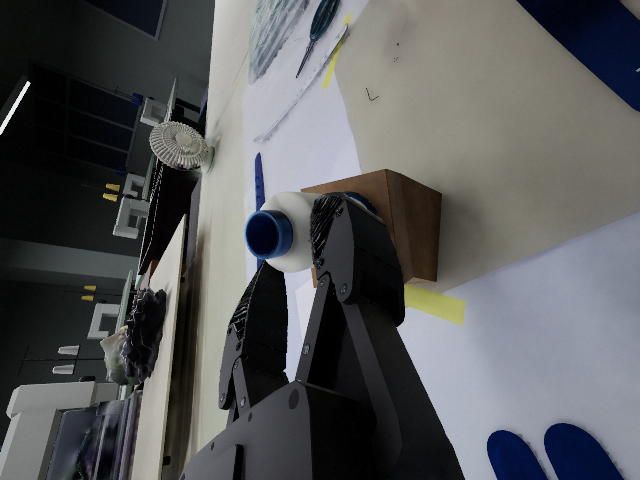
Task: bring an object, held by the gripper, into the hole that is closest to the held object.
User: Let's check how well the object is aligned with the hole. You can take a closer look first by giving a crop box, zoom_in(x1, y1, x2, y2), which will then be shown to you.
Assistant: zoom_in(230, 130, 440, 340)
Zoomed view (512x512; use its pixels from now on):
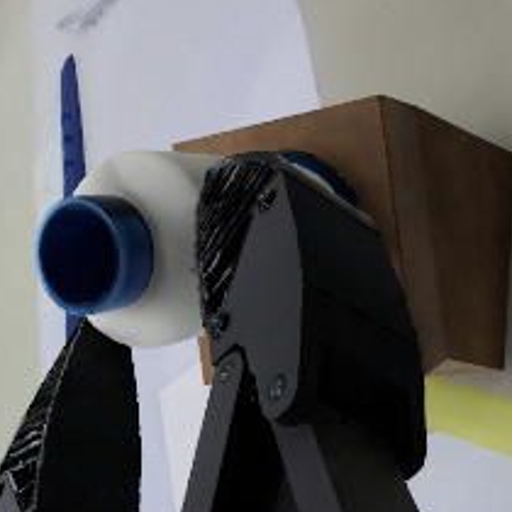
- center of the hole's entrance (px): [285, 234]
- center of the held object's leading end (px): [288, 235]
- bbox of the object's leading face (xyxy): [221, 155, 364, 313]
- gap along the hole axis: 0.003 m
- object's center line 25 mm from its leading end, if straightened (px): [255, 238]
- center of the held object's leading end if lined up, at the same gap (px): [281, 234]
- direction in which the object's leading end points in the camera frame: [0.53, -0.09, 0.84]

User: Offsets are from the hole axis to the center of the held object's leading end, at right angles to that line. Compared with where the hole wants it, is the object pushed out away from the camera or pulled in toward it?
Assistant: Pulled in
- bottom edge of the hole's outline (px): [293, 317]
